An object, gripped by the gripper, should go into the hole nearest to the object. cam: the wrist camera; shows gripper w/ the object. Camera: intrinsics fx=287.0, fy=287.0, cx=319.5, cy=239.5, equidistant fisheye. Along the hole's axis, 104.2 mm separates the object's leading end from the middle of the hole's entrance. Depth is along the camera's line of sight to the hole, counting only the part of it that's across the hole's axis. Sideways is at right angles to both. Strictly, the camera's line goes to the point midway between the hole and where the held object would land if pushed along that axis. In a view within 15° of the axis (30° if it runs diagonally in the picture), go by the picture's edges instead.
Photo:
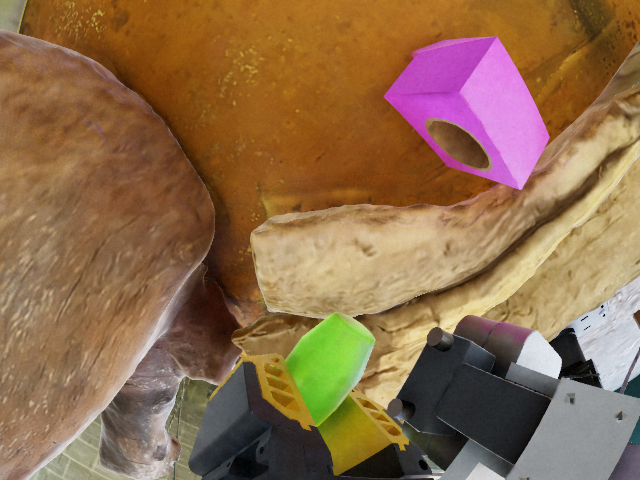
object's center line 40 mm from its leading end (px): (310, 385)
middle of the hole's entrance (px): (458, 145)
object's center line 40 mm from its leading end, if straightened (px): (307, 378)
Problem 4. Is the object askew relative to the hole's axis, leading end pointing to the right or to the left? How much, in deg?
left, 5°
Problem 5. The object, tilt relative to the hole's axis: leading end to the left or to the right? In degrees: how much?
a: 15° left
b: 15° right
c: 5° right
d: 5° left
d
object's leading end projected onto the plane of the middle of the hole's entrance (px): (486, 149)
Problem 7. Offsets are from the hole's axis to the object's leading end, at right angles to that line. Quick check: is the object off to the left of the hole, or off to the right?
It's off to the right.
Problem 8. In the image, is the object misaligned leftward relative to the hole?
No
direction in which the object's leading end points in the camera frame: [0.55, -0.84, -0.03]
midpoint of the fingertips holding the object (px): (301, 372)
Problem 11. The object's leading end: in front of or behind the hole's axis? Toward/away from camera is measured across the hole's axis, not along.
in front
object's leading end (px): (356, 324)
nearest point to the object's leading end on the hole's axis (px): (342, 300)
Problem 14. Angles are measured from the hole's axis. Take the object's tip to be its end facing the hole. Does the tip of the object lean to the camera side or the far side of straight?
It leans to the far side, by 6°.
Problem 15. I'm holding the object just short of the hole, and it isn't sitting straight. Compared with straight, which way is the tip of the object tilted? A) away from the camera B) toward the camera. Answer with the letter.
A
